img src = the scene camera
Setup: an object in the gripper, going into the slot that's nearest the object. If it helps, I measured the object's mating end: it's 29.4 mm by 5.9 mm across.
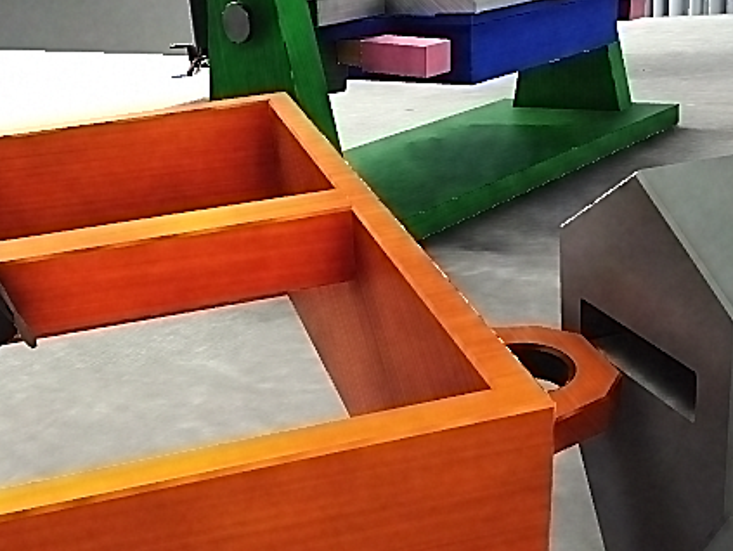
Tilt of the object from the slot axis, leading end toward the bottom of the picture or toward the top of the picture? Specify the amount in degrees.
0°

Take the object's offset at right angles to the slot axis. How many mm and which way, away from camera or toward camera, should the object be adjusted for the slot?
8.3 mm toward the camera.

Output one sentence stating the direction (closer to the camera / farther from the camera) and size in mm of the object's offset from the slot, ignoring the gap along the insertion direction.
The object is 8.3 mm farther from the camera.

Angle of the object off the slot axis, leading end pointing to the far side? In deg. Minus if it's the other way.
0

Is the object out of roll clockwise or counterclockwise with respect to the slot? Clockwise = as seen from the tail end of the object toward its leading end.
Clockwise

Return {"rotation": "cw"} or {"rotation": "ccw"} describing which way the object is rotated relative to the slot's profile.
{"rotation": "cw"}

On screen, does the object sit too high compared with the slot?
No

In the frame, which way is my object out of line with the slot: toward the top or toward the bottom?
bottom

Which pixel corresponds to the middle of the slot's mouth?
[632, 355]

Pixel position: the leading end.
[600, 369]

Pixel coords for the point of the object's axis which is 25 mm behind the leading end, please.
[439, 402]

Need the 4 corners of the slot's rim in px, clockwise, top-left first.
[580, 297], [696, 373], [694, 424], [580, 340]

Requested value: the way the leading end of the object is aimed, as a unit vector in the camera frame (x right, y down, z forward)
[0.96, -0.18, 0.19]

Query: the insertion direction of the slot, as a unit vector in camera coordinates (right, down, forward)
[0.96, -0.18, 0.19]

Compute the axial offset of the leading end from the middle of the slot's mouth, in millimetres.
1.1

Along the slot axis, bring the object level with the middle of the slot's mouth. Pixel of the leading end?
[607, 368]

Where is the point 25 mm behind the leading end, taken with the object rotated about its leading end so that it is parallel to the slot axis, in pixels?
[439, 402]
